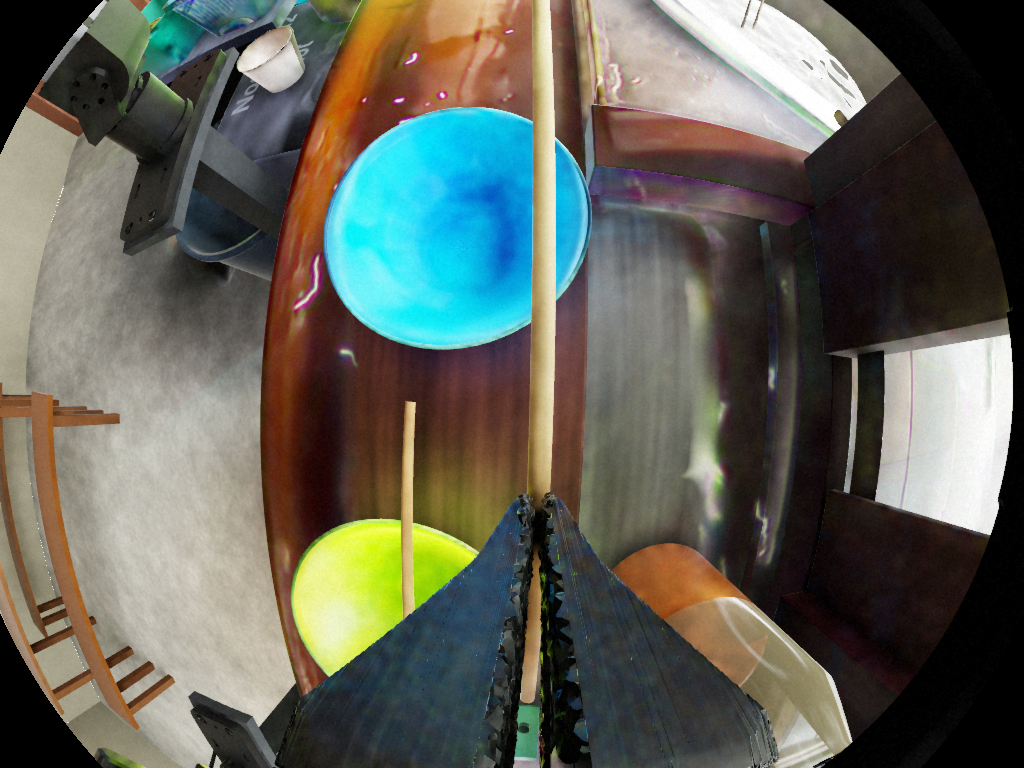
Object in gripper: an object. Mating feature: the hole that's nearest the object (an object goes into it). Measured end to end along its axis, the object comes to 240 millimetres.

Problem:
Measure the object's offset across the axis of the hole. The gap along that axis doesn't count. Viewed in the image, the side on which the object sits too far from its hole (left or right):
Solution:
Left
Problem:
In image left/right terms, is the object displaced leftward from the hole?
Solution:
Yes
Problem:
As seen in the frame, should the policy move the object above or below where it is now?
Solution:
Above
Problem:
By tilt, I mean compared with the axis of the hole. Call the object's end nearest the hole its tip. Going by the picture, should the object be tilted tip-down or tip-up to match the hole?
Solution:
tip-up
